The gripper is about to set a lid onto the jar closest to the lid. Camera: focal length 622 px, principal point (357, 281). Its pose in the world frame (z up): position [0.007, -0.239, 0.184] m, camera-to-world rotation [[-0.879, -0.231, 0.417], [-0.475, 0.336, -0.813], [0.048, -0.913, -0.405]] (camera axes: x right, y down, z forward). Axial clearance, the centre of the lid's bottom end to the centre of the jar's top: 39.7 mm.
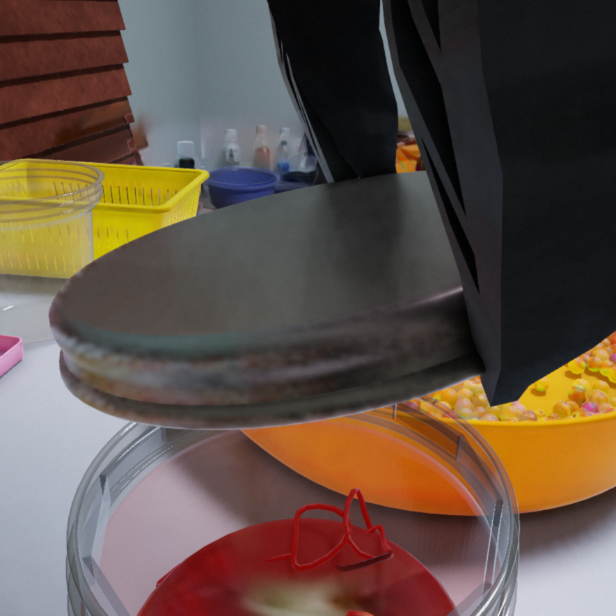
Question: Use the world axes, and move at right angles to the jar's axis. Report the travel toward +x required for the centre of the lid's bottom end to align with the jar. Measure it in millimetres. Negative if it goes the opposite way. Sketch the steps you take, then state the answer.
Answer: Move to the right ≈ -4.3 mm, along [-0.85, -0.52, 0.00]
Move further from the camera ≈ -2.2 mm, along [0.52, -0.85, 0.00]
x: -4.3 × -0.85 + -2.2 × 0.52 = 2.5 mm
So: 2.5

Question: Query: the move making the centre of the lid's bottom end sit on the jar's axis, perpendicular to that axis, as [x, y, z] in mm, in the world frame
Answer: [2.6, 4.1, 0.0]

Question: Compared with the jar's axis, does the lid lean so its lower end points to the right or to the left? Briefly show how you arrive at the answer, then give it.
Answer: Lower end at (329, 285)
10 mm back along its center line: (317, 228)
If it were straight, that would be at (331, 229)
The difference has a component of 13.4 px to the left
At about 6.14 px/mm, that's 13.4 / 6.14 = 2.2 mm
Its rear end leans asin(2.2 / 10) = 13° that way, so its lower end points to the right
So: Right

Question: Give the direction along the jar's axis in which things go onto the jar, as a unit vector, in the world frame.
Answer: [0.00, 0.00, -1.00]

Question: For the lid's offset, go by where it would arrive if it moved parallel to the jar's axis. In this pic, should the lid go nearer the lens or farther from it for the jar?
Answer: Nearer

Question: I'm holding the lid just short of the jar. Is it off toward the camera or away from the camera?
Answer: It's off away from the camera.

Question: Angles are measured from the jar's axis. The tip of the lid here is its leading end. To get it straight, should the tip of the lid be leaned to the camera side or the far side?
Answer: Lean it 5° to the far side.

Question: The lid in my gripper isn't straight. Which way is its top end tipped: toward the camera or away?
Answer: Away from the camera.

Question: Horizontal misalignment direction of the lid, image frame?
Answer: right

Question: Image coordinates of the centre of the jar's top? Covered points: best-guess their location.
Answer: (300, 478)

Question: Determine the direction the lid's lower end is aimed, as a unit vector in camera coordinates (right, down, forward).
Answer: [0.18, 0.93, 0.33]

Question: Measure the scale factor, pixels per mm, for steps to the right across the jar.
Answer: 5.2

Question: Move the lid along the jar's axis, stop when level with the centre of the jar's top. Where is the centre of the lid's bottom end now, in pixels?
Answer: (323, 471)
